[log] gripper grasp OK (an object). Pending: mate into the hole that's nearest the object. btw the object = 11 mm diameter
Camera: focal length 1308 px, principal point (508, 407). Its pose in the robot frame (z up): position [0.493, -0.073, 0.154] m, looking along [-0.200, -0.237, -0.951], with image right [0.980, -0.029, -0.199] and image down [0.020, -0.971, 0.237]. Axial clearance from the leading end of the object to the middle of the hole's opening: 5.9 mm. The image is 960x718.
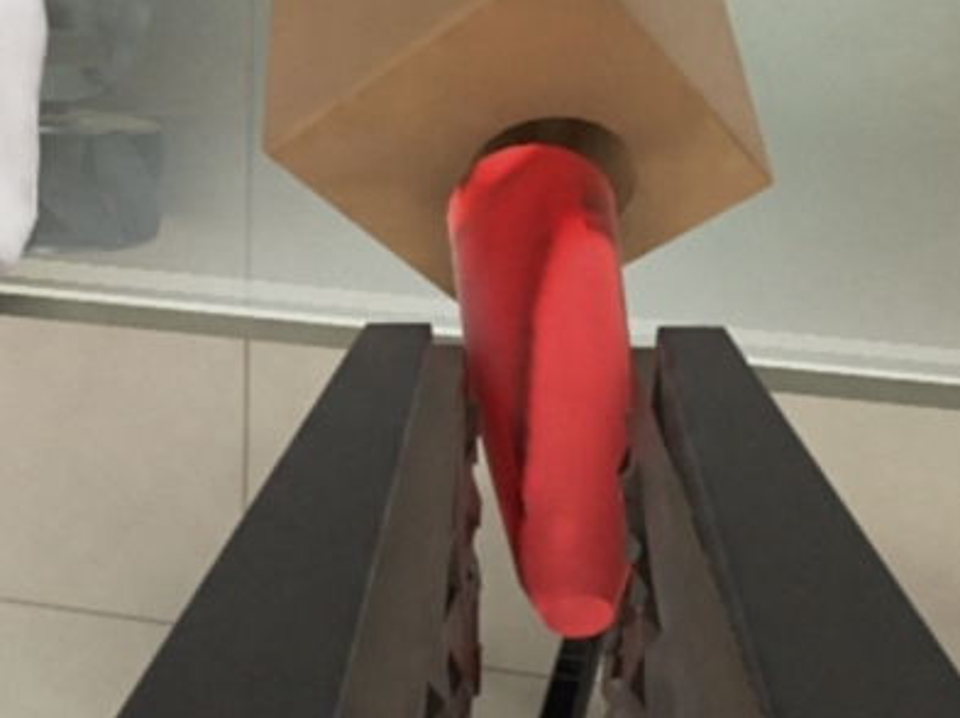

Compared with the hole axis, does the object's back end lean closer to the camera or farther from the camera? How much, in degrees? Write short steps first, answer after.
Leading end at (531, 215)
30 mm back along its center line: (574, 581)
If it were straight, that would be at (578, 622)
The difference has a component of 36.5 px closer to the camera
At about 9.16 px/mm, that's 36.5 / 9.16 = 4.0 mm
Its back end leans asin(4.0 / 30) = 8° that way, so its leading end points farther from the camera
Answer: closer, 8°
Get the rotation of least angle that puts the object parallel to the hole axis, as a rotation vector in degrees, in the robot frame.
[7, 1, -2]
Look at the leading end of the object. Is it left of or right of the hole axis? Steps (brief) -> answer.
Leading end at (531, 215), hole at (551, 184)
Gap along the axis ≈ 5.9 mm
Pushed straight in, it lands at (524, 154)
Its miss has a component of 22.6 px left
Scale that way ≈ 14.34 px/mm
Offset = 22.6 / 14.34 = 1.6 mm
Answer: left
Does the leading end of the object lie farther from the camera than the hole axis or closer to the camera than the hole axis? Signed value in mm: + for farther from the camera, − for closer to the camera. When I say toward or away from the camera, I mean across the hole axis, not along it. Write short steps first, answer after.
Leading end at (531, 215), hole at (551, 184)
Gap along the axis ≈ 5.9 mm
Pushed straight in, it lands at (524, 154)
Its miss has a component of 32.8 px closer to the camera
Scale that way ≈ 10.57 px/mm
Offset = 32.8 / 10.57 = 3.1 mm
Answer: -3.1
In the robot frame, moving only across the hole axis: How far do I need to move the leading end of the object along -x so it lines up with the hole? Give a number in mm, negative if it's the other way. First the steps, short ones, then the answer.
Move right ≈ 1.6 mm, along [0.98, 0.10, -0.18]
Move farther from the camera ≈ 3.1 mm, along [-0.04, -0.76, -0.65]
x: 1.6 × 0.98 + 3.1 × -0.04 = 1.4 mm
Answer: -1.4
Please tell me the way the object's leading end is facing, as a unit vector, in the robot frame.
[-0.21, 0.53, -0.82]
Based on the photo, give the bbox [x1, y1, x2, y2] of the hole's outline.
[463, 116, 638, 245]
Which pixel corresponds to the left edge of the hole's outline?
(464, 195)
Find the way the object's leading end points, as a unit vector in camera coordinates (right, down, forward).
[-0.06, -0.72, 0.70]
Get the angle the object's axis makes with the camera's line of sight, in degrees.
38°
